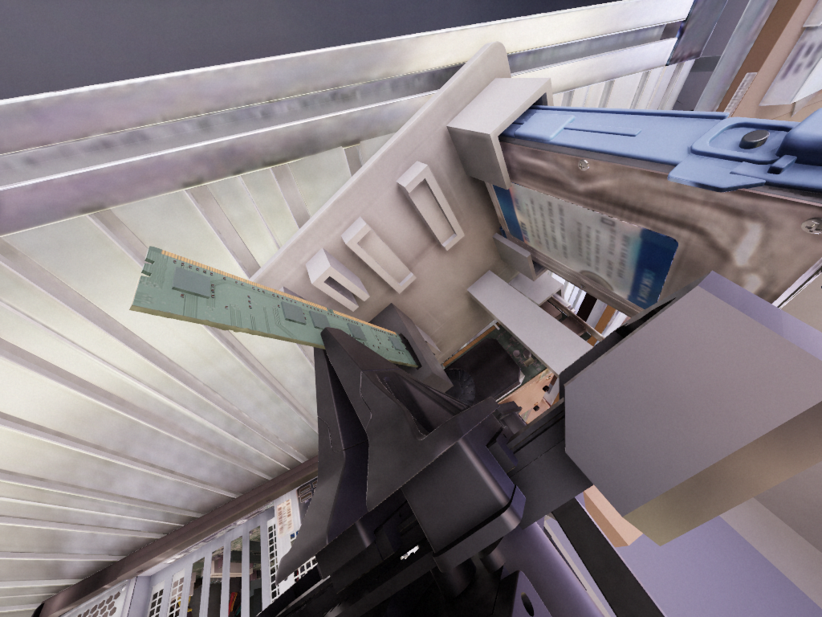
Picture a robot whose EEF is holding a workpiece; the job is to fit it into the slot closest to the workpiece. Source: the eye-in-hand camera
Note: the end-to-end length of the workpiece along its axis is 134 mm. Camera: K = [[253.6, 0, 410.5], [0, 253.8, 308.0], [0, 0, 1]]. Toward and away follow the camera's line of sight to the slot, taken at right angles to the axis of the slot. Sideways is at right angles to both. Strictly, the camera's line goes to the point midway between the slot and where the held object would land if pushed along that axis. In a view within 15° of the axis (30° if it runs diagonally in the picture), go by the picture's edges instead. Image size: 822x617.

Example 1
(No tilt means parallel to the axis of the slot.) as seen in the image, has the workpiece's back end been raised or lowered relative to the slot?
it's been lowered.
